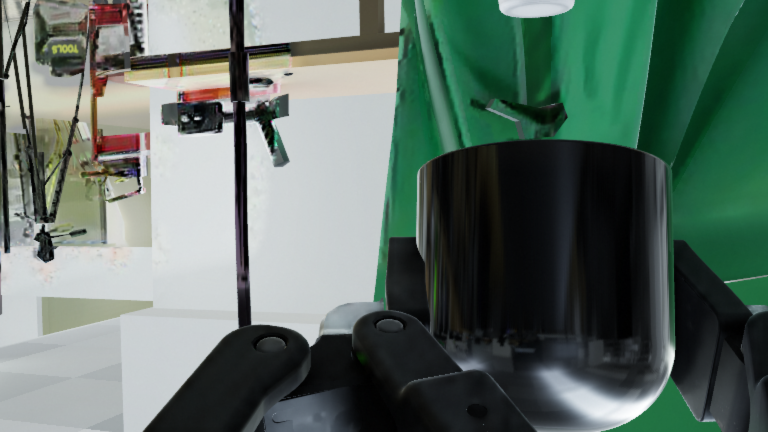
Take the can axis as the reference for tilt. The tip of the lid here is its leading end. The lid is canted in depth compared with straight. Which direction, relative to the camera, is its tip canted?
Away from the camera
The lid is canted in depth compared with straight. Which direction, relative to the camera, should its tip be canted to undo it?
Toward the camera
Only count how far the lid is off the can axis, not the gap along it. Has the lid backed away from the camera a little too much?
Yes
